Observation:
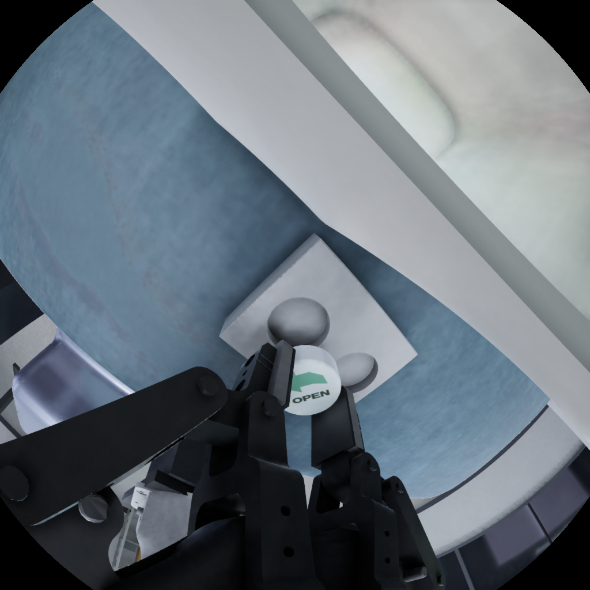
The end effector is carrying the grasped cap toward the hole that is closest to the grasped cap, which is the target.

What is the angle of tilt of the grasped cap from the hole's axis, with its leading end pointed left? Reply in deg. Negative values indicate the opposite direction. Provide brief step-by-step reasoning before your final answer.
Leading end at (304, 373)
10 mm back along its center line: (305, 385)
If it were straight, that would be at (306, 387)
The difference has a component of 0.9 px left
At about 2.21 px/mm, that's 0.9 / 2.21 = 0.4 mm
Its tail end leans asin(0.4 / 10) = 2° that way, so its leading end points right
=> -2
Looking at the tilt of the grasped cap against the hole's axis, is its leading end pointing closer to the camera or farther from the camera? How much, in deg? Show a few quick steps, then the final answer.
If it were straight, the grasped cap would be seen about 40° from end-on
It's seen about 34° from end-on
Its tail end leans 40 - 34 = 6° closer to the camera, so its leading end points farther from the camera
=> 6° farther
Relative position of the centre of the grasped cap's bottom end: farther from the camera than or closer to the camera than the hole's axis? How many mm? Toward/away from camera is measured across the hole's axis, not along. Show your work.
Leading end at (304, 373), hole at (298, 326)
Gap along the axis ≈ 26.5 mm
Pushed straight in, it lands at (299, 345)
Its miss has a component of 18.1 px farther from the camera
Scale that way ≈ 1.51 px/mm
Offset = 18.1 / 1.51 = 12.0 mm
=> 12.0 mm farther
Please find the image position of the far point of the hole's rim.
(303, 352)
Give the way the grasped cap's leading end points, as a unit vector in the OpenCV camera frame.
[-0.01, -0.26, 0.96]
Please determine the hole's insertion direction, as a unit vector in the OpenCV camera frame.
[-0.07, -0.35, 0.93]
